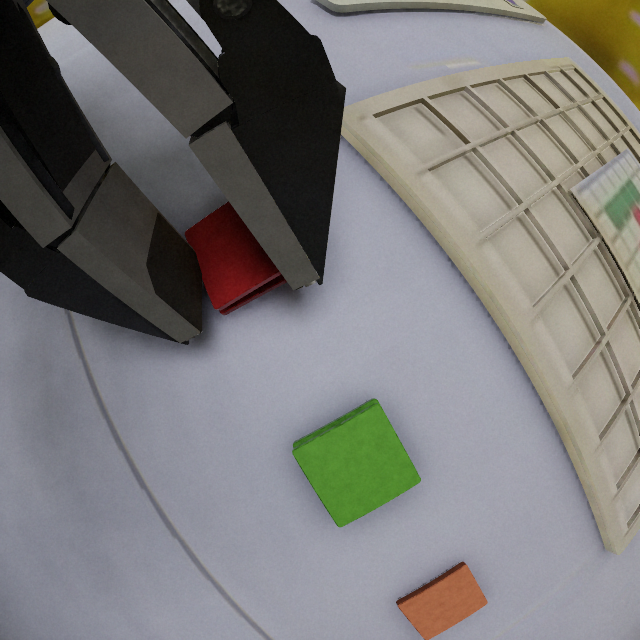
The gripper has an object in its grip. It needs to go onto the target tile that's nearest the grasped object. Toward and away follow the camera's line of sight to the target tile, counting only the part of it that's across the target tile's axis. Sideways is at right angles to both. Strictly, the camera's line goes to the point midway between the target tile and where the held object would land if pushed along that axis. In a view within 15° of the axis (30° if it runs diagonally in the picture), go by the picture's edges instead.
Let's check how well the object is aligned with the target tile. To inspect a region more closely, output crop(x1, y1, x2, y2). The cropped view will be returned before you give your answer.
crop(120, 170, 310, 360)
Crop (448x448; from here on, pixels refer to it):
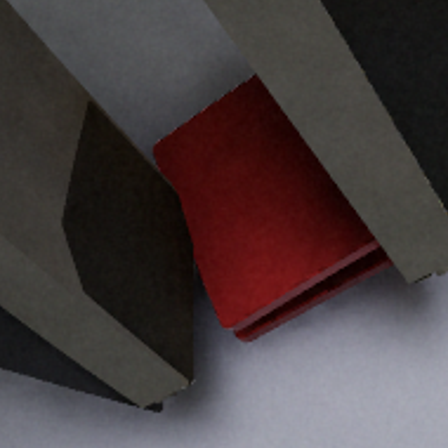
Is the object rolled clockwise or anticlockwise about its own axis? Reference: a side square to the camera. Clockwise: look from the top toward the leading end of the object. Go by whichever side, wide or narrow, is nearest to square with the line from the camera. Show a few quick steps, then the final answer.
Across its leading end, its midline runs from [195, 239] to [379, 121]
Square to the camera, that would run from [223, 276] to [346, 87]
So it's rolled about 28° clockwise
=> Clockwise
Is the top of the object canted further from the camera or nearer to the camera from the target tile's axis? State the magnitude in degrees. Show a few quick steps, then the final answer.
Leading end at [283, 181]
10 mm back along its center line: [243, 155]
If it were straight, that would be at [264, 141]
The difference has a component of 0.4 px nearer to the camera
At about 8.34 px/mm, that's 0.4 / 8.34 = 0.0 mm
Its top leans asin(0.0 / 10) = 0° that way
=> 0°
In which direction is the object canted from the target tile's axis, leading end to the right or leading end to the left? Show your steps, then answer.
Leading end at [283, 181]
10 mm back along its center line: [243, 155]
If it were straight, that would be at [264, 141]
The difference has a component of 25.4 px to the left
At about 9.83 px/mm, that's 25.4 / 9.83 = 2.6 mm
Its top leans asin(2.6 / 10) = 15° that way, so its leading end points to the right
=> Right
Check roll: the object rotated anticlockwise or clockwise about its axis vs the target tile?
Clockwise
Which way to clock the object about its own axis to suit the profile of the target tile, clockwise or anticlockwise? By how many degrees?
Anticlockwise, 2°
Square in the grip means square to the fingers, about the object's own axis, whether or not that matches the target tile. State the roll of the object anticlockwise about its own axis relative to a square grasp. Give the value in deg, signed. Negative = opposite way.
5
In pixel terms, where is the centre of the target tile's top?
[287, 200]
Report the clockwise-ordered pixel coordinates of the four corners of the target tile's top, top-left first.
[158, 169], [336, 76], [431, 238], [236, 342]
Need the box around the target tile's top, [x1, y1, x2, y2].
[158, 76, 431, 342]
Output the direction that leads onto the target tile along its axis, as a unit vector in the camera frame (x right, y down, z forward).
[-0.04, 0.19, 0.98]
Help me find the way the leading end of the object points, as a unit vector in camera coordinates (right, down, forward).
[0.19, 0.06, 0.98]
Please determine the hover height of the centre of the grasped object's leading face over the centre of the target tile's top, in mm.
6.3 mm
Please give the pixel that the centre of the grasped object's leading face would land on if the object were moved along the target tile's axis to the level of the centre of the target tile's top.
[293, 201]
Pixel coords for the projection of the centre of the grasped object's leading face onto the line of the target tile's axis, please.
[276, 179]
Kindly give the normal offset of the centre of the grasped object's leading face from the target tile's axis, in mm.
0.8 mm
